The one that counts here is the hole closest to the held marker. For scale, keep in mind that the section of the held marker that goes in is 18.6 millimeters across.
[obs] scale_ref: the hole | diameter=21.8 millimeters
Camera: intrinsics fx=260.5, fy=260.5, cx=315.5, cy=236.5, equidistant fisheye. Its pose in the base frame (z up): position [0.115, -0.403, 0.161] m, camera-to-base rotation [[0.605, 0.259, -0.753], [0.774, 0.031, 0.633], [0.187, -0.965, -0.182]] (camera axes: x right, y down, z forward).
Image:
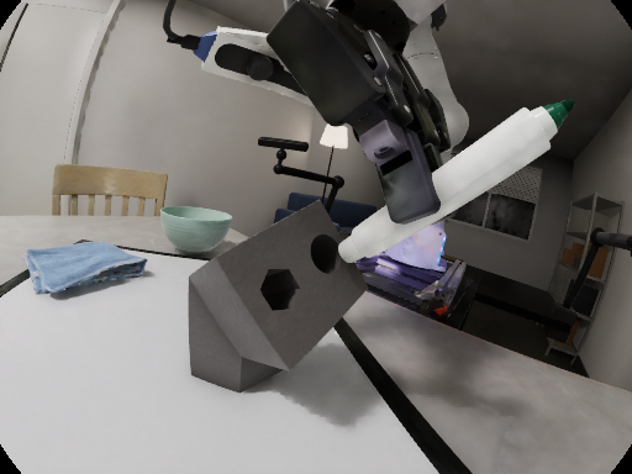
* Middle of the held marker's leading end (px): (346, 252)
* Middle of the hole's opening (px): (326, 253)
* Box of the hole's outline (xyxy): [310, 234, 341, 273]
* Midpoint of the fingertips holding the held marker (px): (425, 219)
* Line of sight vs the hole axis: 43°
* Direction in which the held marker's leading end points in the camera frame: [-0.57, 0.44, 0.69]
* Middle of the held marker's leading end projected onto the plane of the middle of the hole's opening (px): (342, 254)
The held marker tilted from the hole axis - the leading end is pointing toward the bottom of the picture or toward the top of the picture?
Down
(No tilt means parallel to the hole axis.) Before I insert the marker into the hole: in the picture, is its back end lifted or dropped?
Lifted
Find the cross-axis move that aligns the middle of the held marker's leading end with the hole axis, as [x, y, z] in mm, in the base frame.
[-0.2, -11.7, 0.3]
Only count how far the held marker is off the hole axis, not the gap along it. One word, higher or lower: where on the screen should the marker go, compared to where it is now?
higher
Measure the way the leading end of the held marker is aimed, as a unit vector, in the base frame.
[-0.76, 0.01, -0.65]
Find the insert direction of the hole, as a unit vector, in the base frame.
[-0.86, 0.00, -0.51]
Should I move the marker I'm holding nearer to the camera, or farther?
I should move it nearer.
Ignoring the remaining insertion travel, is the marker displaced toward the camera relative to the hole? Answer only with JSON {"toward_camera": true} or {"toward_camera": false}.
{"toward_camera": false}
